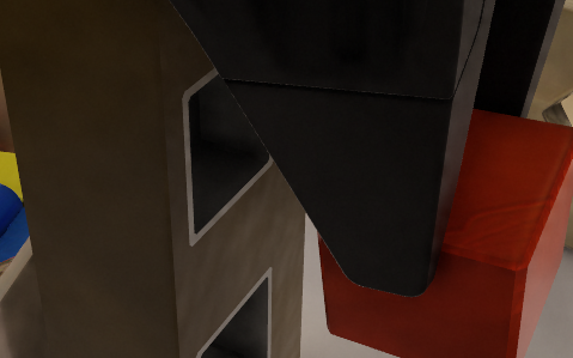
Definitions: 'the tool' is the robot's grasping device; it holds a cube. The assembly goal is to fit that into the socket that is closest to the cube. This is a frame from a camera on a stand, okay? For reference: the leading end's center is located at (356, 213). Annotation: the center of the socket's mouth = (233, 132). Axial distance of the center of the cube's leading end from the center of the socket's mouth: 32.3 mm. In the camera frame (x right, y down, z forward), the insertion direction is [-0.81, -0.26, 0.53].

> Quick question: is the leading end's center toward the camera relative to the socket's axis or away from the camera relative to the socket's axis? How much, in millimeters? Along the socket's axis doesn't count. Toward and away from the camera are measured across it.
15 mm toward
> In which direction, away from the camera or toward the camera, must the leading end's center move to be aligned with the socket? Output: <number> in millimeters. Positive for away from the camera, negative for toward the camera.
15
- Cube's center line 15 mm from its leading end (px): (450, 237)
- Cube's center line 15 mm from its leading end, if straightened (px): (449, 240)
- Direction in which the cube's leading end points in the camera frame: [-0.81, -0.23, 0.54]
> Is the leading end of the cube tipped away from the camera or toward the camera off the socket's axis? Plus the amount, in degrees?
1 degree away
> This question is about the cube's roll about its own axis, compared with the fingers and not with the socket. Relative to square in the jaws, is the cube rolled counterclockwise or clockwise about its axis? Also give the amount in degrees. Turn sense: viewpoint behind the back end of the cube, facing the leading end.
17 degrees counterclockwise
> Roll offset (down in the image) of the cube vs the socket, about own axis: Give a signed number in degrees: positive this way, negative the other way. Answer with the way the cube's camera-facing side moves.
12
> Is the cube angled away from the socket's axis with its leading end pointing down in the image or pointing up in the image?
Down
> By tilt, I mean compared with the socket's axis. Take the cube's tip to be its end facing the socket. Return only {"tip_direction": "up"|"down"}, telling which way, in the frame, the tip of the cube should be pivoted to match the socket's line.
{"tip_direction": "up"}
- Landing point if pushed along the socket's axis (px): (186, 164)
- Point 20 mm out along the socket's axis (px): (328, 157)
